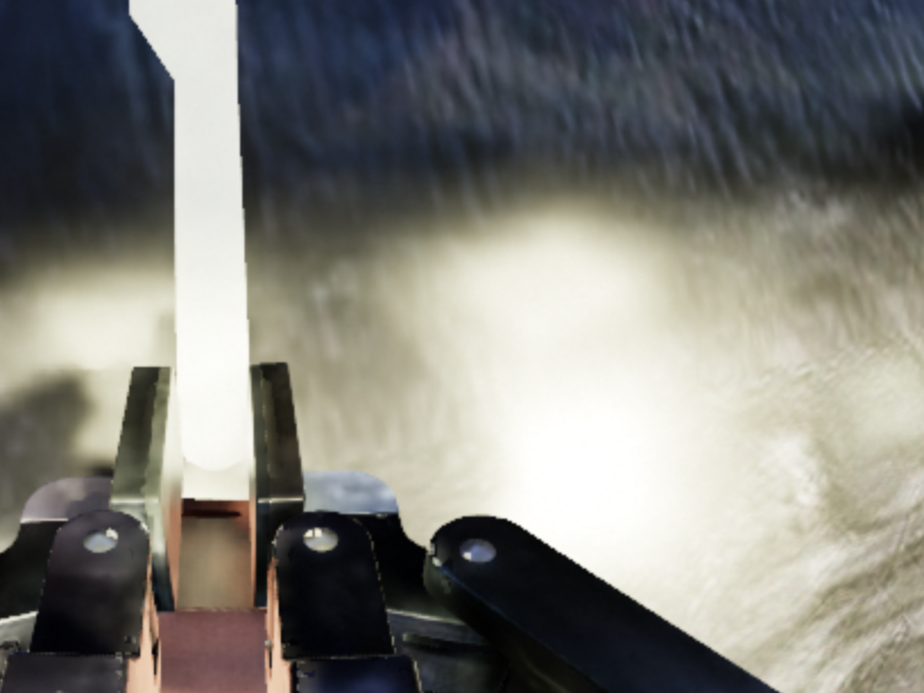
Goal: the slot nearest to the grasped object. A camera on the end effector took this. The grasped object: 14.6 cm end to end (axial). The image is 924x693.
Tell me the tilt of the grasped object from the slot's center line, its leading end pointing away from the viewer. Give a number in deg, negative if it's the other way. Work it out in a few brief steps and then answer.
If it were straight, the grasped object would be seen about 53° from end-on
It's seen about 53° from end-on
Its back end leans 53 - 53 = 0°
=> 0

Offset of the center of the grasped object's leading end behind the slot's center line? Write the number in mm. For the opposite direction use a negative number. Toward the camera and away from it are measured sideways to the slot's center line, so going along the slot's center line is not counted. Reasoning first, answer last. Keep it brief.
Leading end at (216, 468), slot at (205, 514)
Gap along the axis ≈ 7.5 mm
Pushed straight in, it lands at (214, 500)
Its miss has a component of 14.4 px away from the viewer
Scale that way ≈ 3.48 px/mm
Offset = 14.4 / 3.48 = 4.1 mm
=> 4.1

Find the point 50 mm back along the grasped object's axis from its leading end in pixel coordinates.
(201, 198)

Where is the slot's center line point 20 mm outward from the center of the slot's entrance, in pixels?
(211, 422)
